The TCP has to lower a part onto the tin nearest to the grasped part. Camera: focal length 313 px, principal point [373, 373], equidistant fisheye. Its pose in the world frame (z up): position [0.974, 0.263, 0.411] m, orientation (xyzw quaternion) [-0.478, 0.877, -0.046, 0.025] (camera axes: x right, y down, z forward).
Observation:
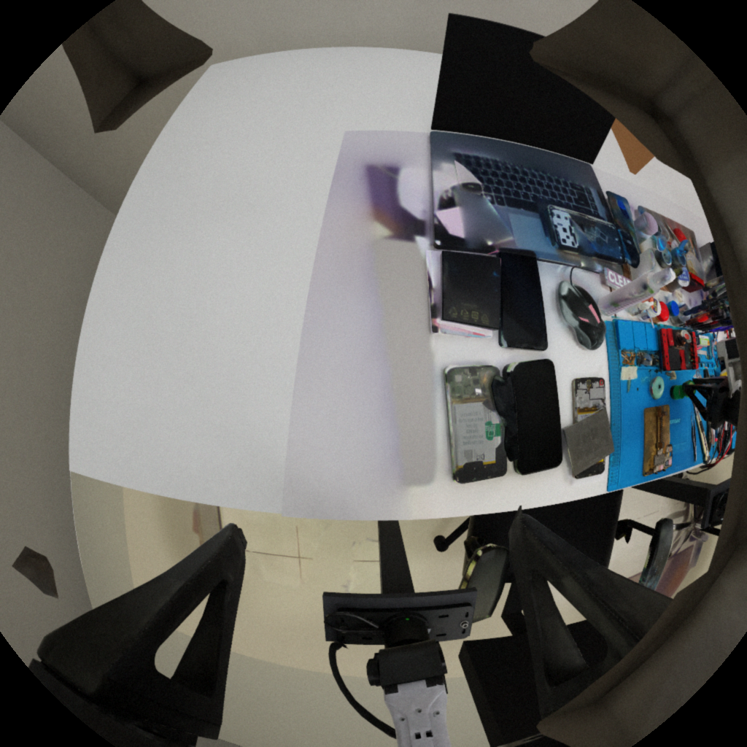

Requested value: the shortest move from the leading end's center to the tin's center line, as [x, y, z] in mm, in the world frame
[-0.7, 4.1, 0.0]
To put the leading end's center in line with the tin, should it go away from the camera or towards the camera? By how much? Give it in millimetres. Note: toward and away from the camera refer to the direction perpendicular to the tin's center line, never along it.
Can't tell exactly from this view: probably between 11.0 mm towards and 6.0 mm away. A closer look or another angle would help.
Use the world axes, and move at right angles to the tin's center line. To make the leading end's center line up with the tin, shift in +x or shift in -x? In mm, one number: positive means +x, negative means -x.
-0.7
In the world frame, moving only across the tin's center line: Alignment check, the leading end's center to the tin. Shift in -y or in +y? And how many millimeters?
Can't tell exactly from this view: somewhere between 2.0 mm -y and 10.0 mm +y. I'd look again from closer, or from another side.
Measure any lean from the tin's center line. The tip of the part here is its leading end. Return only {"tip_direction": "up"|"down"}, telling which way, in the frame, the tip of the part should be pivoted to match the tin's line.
{"tip_direction": "up"}
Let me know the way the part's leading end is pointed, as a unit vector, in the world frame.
[-0.23, 0.08, -0.97]
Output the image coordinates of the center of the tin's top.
[681, 391]
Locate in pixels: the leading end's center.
[686, 389]
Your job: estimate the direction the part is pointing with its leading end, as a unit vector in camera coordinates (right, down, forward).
[0.06, 0.33, 0.94]
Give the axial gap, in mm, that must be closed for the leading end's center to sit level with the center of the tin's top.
Unclear from this far: about 0 to 60 mm. A closer look would help.
